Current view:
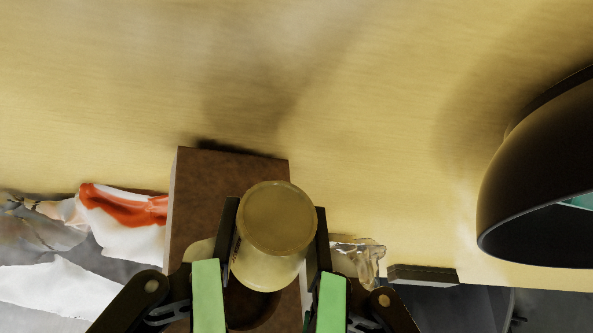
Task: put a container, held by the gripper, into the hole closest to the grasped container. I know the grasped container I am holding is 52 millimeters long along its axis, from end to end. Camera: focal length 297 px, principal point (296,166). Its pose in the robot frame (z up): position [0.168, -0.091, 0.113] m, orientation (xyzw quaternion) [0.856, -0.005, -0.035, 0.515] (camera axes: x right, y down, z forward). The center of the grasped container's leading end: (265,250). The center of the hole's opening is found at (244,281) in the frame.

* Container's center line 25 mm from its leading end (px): (271,234)
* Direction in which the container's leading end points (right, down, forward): [-0.20, 0.56, 0.81]
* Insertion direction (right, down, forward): [-0.45, 0.40, 0.80]
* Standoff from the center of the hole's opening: 17 mm
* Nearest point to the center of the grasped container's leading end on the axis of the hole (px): (253,278)
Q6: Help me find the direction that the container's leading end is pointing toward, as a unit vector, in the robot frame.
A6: [-0.23, -0.96, 0.13]
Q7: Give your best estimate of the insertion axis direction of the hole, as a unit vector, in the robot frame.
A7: [-0.49, -0.87, 0.00]
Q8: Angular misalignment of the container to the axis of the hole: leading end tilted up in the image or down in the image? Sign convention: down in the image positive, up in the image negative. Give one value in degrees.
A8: +13
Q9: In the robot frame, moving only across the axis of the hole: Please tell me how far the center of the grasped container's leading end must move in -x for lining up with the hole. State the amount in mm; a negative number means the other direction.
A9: +5
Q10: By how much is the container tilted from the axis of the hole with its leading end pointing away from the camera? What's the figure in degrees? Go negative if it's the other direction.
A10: +11
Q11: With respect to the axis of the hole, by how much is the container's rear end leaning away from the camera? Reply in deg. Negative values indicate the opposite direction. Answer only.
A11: -11
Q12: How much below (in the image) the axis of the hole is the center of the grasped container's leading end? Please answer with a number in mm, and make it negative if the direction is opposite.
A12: -13
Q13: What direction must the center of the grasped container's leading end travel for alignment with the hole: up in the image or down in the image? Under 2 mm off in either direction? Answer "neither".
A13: Down
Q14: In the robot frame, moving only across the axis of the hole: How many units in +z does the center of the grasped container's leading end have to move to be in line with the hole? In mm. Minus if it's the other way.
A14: +17
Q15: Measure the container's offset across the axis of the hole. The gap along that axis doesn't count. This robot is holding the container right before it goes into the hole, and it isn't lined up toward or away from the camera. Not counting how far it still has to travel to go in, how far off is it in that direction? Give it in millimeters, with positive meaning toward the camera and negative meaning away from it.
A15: -12 mm
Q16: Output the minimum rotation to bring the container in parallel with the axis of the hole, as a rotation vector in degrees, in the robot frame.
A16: [7, -4, -16]
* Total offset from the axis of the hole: 17 mm
